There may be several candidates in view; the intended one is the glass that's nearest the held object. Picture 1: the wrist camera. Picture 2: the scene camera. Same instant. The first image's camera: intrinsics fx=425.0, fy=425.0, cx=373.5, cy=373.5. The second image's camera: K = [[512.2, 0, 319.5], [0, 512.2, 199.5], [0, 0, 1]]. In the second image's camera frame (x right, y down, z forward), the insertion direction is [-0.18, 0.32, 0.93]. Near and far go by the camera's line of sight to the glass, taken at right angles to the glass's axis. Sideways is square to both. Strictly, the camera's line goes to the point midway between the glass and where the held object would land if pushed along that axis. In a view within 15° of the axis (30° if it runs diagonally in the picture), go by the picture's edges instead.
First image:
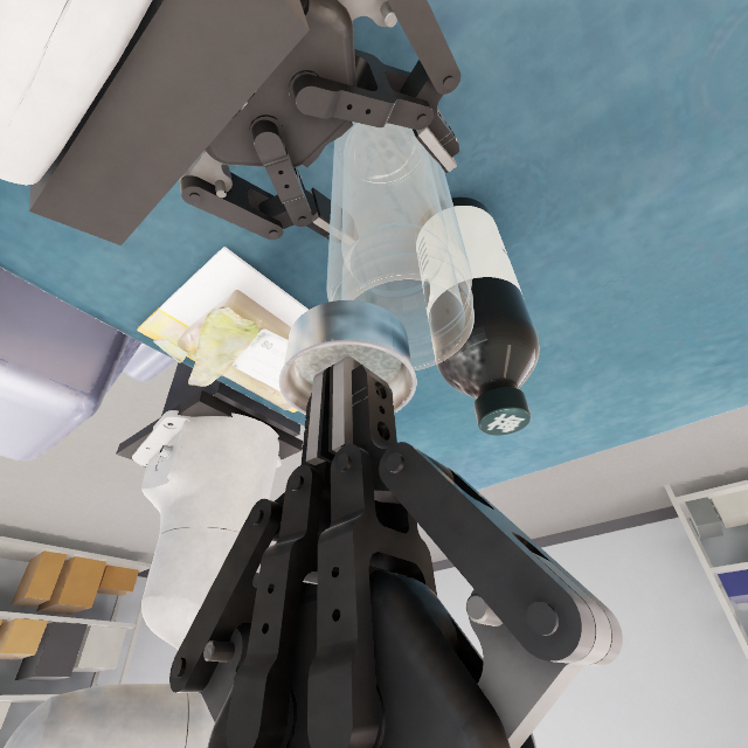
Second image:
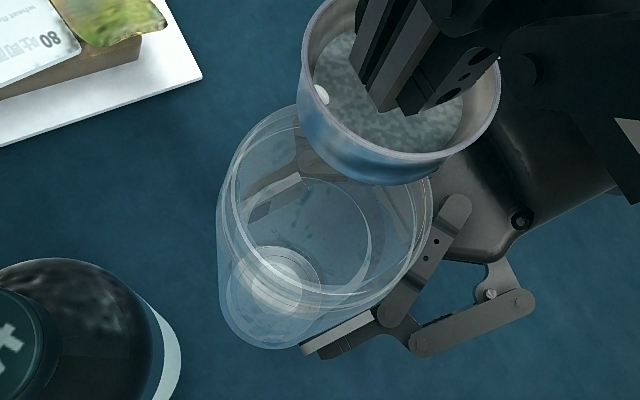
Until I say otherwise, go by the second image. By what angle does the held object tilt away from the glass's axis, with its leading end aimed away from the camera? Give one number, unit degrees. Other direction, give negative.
0
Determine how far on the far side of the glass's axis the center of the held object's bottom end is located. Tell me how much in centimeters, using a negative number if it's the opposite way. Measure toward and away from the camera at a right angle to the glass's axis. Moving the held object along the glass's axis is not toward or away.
2.40
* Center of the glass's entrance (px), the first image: [402, 329]
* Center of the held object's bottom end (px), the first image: [348, 344]
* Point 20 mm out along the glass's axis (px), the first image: [406, 365]
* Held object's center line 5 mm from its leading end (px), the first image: [348, 353]
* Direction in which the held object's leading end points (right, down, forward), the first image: [-0.03, -0.79, 0.61]
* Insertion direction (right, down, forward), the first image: [-0.04, -0.79, 0.61]
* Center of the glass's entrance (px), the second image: [333, 192]
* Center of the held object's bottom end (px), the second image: [379, 108]
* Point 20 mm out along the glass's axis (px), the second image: [349, 165]
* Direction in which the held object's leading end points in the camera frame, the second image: [-0.18, 0.33, 0.93]
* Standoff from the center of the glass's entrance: 1.30 cm
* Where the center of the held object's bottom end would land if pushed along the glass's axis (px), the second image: [367, 128]
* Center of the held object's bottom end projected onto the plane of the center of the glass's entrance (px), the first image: [348, 321]
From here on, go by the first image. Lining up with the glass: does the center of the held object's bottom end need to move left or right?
Right
